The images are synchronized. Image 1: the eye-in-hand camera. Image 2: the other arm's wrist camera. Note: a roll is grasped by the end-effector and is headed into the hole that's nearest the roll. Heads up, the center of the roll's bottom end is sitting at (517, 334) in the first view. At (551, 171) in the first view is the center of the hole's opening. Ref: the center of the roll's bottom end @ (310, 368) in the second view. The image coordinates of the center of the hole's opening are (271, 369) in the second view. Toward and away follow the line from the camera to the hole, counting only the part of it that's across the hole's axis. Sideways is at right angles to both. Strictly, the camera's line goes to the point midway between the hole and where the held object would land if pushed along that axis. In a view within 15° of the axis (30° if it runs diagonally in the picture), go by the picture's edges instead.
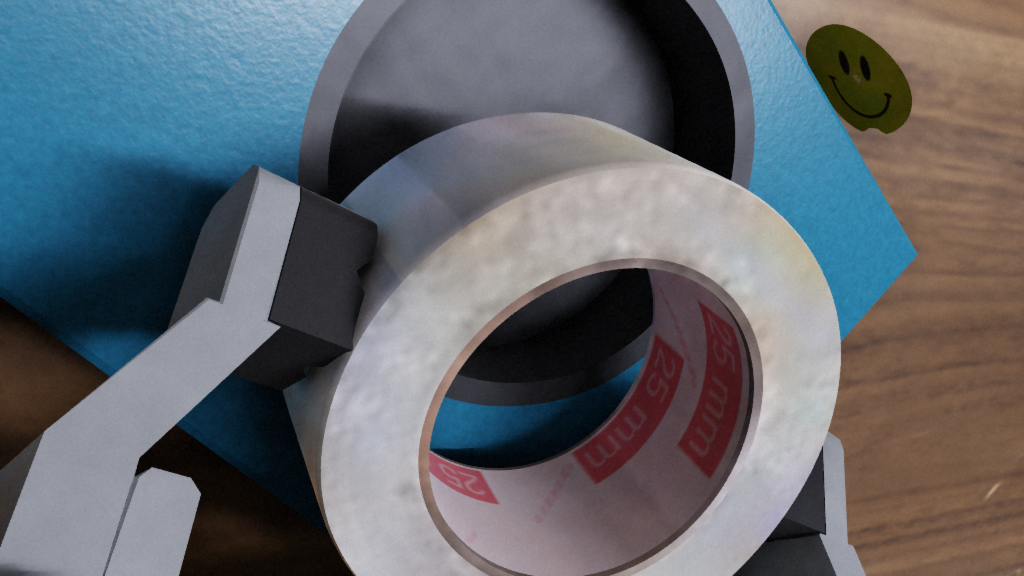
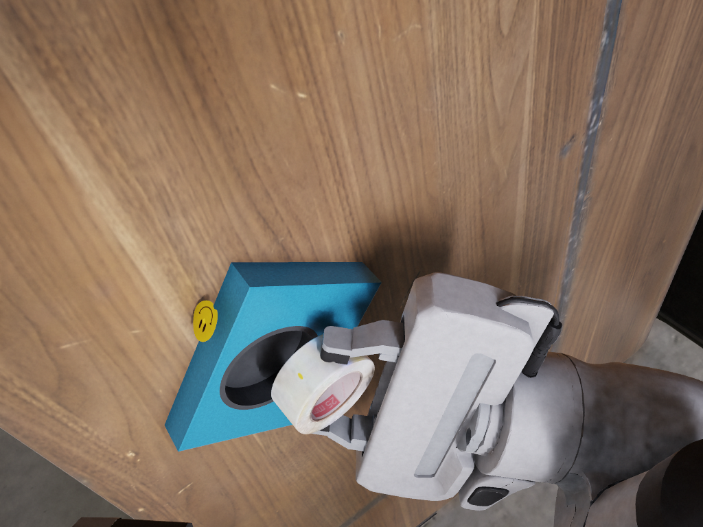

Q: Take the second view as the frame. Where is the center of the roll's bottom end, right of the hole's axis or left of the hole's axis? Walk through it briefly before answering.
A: Leading end at (310, 368), hole at (271, 369)
Gap along the axis ≈ 11.2 mm
Pushed straight in, it lands at (301, 356)
Its miss has a component of 32.0 px right
Scale that way ≈ 1.49 px/mm
Offset = 32.0 / 1.49 = 21.5 mm
Answer: right

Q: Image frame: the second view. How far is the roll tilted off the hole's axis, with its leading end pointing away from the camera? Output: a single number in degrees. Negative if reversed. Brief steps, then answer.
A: If it were straight, the roll would be seen about 60° from end-on
It's seen about 66° from end-on
Its rear end leans 66 - 60 = 6° away from the camera, so its leading end points towards the camera
Answer: -6

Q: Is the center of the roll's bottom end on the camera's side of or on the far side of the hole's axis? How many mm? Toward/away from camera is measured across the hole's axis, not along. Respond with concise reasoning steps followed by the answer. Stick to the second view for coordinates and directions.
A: The second view: leading end at (310, 368), hole at (271, 369)
The first view: leading end at (517, 334), hole at (551, 171)
Let g be the gap along the axis, d the offset away from the second view's camera, and s the offset to the right in the second view
s ≈ 21.5 mm
In the second view it looks 14.5 mm out along the axis: 0.85 g + 0.53 d - 0.02 s = 14.5
In the first view it looks 3.8 mm out along the axis: 0.51 g - 0.81 d + 0.29 s = 3.8
Solving: g = 11.3 mm, d = 10.1 mm
Answer: far side, 10.1 mm

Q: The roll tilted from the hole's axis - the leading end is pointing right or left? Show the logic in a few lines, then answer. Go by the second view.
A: Leading end at (310, 368)
20 mm back along its center line: (328, 388)
If it were straight, that would be at (325, 389)
The difference has a component of 2.4 px right
At about 1.53 px/mm, that's 2.4 / 1.53 = 1.6 mm
Its rear end leans asin(1.6 / 20) = 5° that way, so its leading end points left
Answer: left
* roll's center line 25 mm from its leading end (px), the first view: (589, 418)
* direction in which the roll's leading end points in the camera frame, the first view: [-0.34, -0.36, 0.87]
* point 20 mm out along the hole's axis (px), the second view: (286, 390)
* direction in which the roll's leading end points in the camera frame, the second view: [-0.64, -0.60, 0.48]
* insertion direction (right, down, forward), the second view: [-0.56, -0.60, 0.58]
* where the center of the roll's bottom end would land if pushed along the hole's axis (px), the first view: (485, 311)
